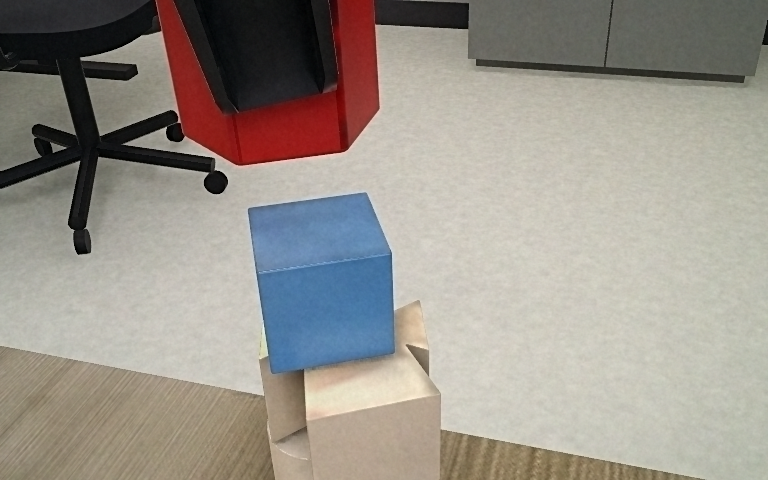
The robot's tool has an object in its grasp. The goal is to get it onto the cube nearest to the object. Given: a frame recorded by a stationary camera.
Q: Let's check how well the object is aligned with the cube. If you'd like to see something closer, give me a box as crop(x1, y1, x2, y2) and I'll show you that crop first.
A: crop(110, 0, 450, 340)
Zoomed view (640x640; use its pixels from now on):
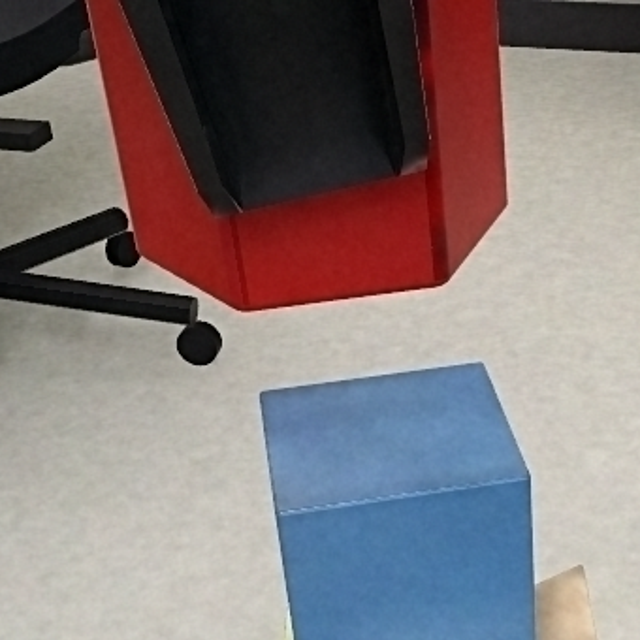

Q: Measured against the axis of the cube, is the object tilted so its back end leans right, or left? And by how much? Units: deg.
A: 1 degree left

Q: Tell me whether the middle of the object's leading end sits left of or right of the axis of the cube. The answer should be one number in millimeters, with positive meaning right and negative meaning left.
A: -5

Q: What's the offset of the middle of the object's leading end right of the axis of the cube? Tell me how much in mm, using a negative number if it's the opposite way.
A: -5

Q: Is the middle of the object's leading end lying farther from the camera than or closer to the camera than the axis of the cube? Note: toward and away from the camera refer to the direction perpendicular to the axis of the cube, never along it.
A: Farther

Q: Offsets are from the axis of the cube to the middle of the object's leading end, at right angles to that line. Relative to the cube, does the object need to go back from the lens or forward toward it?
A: Forward toward the lens, 7 mm.

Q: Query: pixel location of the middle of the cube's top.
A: (387, 430)

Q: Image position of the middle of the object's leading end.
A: (327, 231)

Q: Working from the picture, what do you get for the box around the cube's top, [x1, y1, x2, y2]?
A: [256, 358, 534, 514]

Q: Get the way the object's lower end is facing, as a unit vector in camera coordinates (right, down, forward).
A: [0.05, 0.85, 0.53]

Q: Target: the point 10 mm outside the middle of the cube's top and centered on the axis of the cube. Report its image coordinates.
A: (380, 360)

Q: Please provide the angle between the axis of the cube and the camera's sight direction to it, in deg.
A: 59
